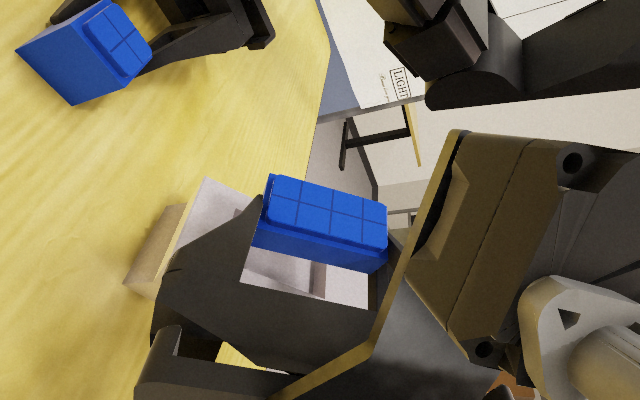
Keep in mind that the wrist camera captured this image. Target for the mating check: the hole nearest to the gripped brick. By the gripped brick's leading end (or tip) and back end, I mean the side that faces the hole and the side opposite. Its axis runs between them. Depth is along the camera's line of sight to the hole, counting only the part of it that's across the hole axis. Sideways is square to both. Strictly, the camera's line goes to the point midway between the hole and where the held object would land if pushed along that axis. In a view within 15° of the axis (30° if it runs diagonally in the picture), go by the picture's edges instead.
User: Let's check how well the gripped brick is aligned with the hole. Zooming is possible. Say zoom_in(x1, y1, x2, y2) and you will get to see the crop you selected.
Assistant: zoom_in(170, 130, 420, 380)
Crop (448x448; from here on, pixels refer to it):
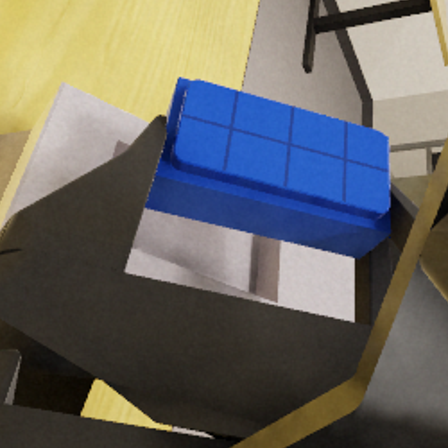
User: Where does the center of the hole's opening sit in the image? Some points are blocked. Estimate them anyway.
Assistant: [198, 221]
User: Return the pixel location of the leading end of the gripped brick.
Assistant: [261, 185]
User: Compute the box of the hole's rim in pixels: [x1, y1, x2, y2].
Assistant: [89, 139, 282, 303]
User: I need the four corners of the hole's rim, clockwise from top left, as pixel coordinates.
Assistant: [117, 139], [282, 214], [277, 303], [89, 231]
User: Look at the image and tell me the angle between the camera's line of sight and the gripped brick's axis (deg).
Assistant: 33
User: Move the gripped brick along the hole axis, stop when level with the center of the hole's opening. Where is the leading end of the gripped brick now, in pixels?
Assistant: [197, 239]
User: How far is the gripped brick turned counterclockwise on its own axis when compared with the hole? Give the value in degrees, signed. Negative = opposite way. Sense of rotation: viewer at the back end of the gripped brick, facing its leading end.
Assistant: +1
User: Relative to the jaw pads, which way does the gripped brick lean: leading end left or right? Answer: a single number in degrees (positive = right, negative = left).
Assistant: 0
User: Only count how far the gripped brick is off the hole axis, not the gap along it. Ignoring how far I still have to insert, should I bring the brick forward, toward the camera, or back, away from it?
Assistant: I should bring it back.
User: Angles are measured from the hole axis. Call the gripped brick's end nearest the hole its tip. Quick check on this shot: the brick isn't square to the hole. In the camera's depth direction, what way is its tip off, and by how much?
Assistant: Away from the camera, 15°
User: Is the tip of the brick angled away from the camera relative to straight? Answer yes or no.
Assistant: yes
